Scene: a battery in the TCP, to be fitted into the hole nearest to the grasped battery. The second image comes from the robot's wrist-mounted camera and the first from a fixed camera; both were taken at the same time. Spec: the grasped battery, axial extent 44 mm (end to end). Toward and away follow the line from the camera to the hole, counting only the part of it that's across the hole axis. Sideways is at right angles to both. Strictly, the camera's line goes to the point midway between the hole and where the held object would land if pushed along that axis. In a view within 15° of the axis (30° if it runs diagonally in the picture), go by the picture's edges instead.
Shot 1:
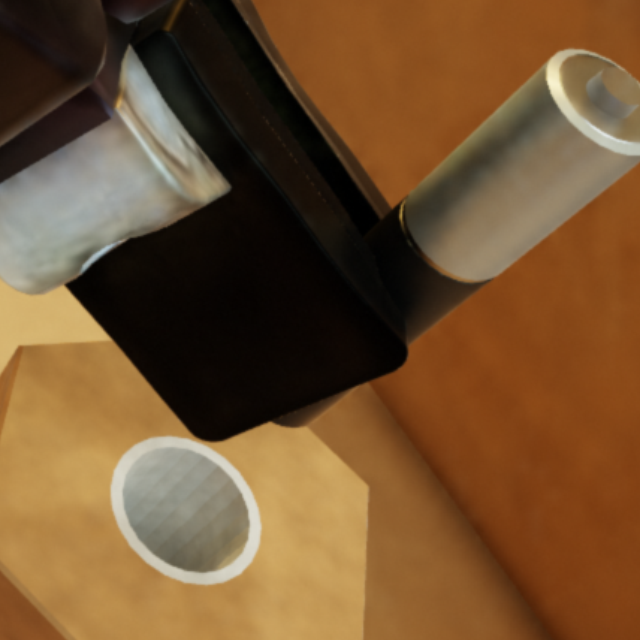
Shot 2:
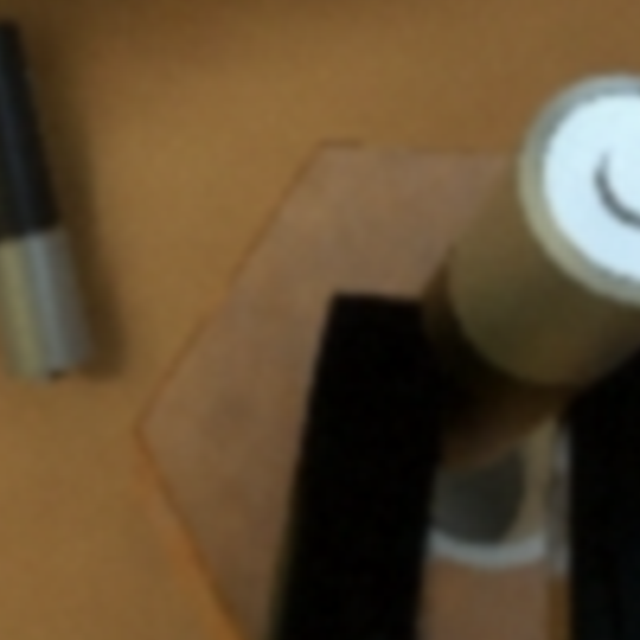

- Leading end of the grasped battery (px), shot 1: (278, 385)
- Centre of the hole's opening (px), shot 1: (187, 508)
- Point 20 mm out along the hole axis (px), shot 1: (282, 415)
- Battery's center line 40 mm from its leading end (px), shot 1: (579, 121)
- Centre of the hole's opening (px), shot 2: (485, 439)
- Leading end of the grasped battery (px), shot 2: (450, 392)
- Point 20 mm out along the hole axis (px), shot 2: (543, 399)
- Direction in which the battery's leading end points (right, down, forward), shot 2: [-0.14, 0.40, 0.91]
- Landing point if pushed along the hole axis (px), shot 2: (410, 429)
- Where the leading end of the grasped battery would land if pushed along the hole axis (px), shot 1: (197, 468)

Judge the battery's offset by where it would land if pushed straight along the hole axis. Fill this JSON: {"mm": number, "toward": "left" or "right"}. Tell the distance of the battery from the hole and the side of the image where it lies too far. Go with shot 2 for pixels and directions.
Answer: {"mm": 6, "toward": "left"}

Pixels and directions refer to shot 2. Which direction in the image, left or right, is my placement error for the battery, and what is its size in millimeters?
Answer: Left, 6 mm

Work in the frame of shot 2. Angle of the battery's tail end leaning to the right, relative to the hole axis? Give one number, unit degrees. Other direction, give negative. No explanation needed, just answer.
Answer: 1

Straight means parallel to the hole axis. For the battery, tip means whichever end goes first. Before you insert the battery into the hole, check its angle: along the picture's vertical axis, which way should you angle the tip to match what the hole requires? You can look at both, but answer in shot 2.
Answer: Up

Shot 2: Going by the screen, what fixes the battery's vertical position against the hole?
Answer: Bring it lower

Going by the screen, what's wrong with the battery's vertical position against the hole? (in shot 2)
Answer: It's high
